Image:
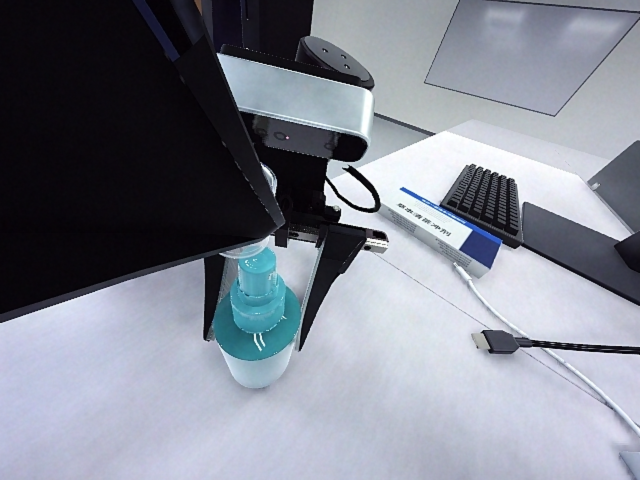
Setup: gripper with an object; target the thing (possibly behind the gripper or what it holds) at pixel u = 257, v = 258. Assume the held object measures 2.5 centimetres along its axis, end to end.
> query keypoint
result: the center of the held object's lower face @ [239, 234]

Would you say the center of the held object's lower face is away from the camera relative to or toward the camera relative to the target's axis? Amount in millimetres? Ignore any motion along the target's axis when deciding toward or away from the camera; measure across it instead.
away, 2.9 mm
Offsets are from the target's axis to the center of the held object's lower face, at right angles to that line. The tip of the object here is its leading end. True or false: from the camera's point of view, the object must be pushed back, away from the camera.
False
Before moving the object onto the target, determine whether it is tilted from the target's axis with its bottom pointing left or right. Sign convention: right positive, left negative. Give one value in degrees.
-6
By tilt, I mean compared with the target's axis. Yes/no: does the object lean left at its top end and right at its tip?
no
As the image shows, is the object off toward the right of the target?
No
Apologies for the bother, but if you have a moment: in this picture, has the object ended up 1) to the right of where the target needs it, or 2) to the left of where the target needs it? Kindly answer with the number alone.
2
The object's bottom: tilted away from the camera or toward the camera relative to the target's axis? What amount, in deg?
away, 7 degrees
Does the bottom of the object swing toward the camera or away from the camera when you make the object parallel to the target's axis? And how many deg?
toward, 7 degrees
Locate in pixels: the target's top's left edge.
[237, 260]
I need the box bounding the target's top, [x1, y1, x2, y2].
[237, 244, 276, 273]
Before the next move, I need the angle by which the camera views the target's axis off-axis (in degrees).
41 degrees
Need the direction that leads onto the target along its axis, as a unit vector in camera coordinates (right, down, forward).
[-0.18, 0.71, 0.68]
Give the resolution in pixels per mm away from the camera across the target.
1.9
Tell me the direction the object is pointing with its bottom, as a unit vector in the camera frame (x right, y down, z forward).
[-0.31, 0.62, 0.72]
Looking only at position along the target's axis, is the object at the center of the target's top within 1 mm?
no
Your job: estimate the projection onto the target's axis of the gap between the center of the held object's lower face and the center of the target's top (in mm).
10.4 mm
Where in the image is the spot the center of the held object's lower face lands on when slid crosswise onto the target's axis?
[256, 239]
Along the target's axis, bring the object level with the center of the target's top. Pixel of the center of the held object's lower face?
[242, 254]
